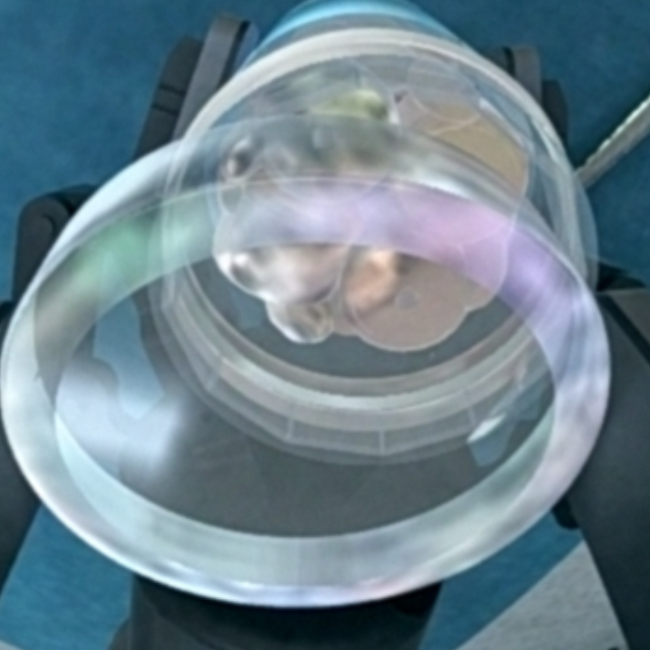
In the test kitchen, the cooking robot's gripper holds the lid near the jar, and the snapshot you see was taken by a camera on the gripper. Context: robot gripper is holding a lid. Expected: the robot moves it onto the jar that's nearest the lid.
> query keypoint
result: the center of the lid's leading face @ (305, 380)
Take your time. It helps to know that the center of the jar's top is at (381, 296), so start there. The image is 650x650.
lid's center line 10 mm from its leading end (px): (307, 453)
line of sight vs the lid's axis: 42 degrees
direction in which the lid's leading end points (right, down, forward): [0.06, -0.41, 0.91]
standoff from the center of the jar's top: 11 mm
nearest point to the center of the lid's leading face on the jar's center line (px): (384, 354)
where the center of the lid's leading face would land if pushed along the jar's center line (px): (312, 320)
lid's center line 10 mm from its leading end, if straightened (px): (297, 448)
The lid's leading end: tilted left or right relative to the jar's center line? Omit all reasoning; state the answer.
left
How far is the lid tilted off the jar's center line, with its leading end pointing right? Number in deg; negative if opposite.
-5
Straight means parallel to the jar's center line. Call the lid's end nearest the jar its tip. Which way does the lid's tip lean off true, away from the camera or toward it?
Toward
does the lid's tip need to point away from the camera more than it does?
yes
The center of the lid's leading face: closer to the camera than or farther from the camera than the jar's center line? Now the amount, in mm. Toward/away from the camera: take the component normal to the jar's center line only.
farther, 3 mm
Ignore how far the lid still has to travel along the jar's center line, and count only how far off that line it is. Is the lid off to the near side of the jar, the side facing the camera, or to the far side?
far
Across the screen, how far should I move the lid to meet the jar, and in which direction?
8 mm to the right
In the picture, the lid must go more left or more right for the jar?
More right
